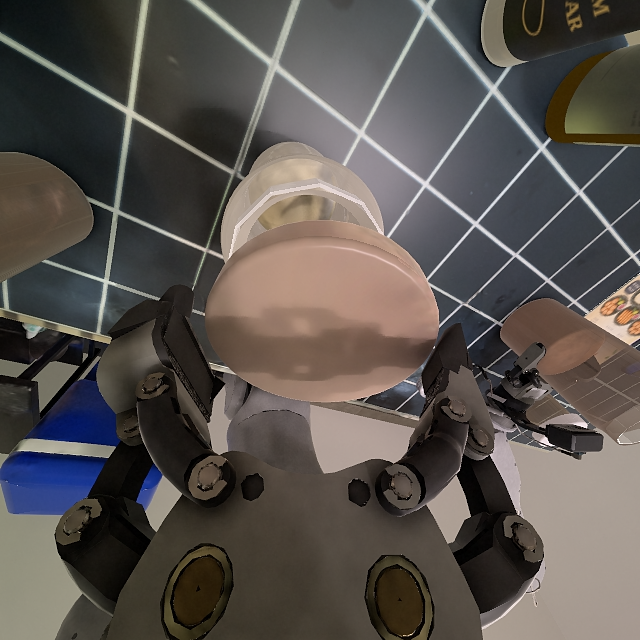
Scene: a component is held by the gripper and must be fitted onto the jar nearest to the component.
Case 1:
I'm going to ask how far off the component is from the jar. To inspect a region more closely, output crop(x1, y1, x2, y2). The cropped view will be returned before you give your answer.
crop(170, 90, 480, 400)
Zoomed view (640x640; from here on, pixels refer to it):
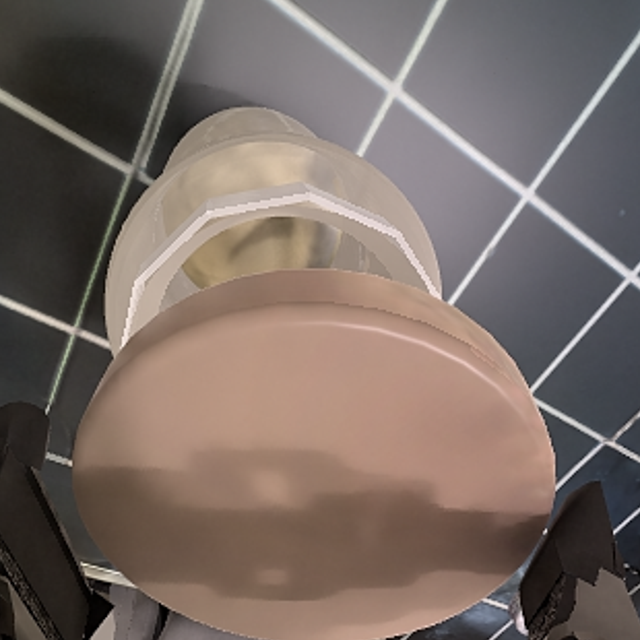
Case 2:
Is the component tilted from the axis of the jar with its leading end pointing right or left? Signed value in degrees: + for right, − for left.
+10
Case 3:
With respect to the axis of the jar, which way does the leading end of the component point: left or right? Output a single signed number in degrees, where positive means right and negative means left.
+10
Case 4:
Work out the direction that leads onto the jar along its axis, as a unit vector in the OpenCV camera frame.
[-0.13, -0.60, 0.79]
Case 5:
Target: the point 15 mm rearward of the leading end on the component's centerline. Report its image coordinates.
x=311, y=522
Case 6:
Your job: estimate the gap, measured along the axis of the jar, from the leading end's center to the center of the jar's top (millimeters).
10.2 mm
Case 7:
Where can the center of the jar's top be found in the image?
x=289, y=377
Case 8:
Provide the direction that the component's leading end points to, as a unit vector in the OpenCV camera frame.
[0.03, -0.69, 0.73]
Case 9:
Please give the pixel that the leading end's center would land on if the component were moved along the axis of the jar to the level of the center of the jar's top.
x=307, y=454
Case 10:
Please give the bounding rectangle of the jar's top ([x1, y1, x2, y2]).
[120, 195, 446, 501]
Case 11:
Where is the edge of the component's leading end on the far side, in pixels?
x=342, y=595
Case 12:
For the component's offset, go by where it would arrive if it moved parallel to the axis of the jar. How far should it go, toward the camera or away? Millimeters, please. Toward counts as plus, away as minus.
+23.2 mm
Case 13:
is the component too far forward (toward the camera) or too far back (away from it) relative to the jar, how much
too far back, 23.2 mm
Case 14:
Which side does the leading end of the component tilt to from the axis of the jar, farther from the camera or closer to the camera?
closer
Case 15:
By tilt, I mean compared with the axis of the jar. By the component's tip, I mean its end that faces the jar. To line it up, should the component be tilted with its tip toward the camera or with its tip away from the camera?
Tilt it 5° with its tip away from the camera.
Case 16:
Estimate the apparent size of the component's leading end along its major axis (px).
438 px
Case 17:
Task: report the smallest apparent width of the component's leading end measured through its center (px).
328 px
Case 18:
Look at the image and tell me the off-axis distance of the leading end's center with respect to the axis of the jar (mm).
23.2 mm
